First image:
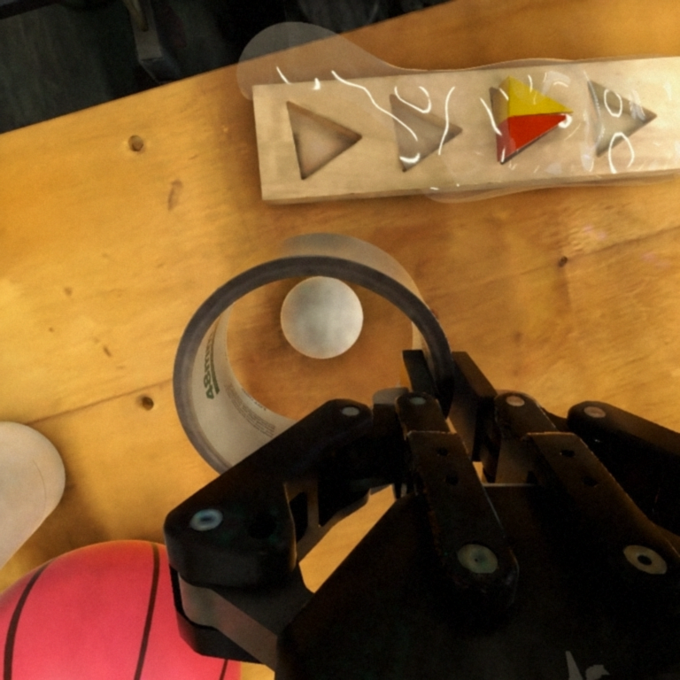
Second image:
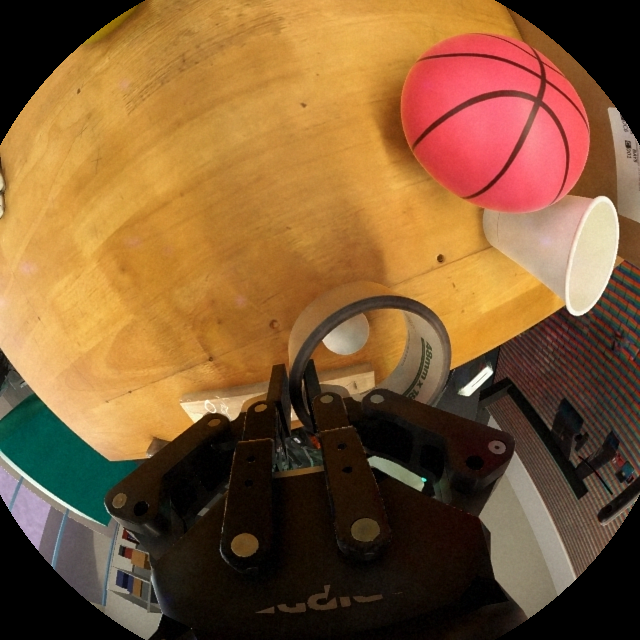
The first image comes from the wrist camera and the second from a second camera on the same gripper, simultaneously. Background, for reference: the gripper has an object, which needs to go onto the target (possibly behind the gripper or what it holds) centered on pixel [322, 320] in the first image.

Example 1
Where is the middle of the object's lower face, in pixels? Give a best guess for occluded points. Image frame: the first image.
(318, 340)
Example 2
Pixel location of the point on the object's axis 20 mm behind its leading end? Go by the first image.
(315, 358)
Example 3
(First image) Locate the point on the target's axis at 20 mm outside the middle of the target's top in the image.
(322, 323)
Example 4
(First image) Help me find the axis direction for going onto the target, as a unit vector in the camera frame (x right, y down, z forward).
[-0.05, -0.11, 0.99]
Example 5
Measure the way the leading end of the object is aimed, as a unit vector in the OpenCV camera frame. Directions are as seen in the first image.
[0.01, -0.35, 0.94]
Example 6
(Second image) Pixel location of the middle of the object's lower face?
(355, 347)
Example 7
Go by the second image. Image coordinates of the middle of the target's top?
(349, 344)
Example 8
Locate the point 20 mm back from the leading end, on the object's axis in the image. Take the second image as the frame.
(364, 360)
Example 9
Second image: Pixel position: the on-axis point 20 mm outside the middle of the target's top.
(355, 361)
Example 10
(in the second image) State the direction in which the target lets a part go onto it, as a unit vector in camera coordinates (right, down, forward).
[-0.10, -0.52, 0.85]
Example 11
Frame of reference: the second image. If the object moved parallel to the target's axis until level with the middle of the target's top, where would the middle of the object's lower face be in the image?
(351, 336)
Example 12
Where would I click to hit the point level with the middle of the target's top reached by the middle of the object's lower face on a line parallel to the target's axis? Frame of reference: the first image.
(318, 336)
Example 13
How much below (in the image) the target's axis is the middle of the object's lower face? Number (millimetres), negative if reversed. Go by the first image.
7.3
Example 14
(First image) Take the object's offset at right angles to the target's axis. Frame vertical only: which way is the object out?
Toward the bottom
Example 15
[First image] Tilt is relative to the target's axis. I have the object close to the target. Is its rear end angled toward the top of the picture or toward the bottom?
Bottom
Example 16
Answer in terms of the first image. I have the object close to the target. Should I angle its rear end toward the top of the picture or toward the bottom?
Top
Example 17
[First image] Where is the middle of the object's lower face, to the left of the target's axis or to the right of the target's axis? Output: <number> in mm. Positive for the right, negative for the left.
-1.9
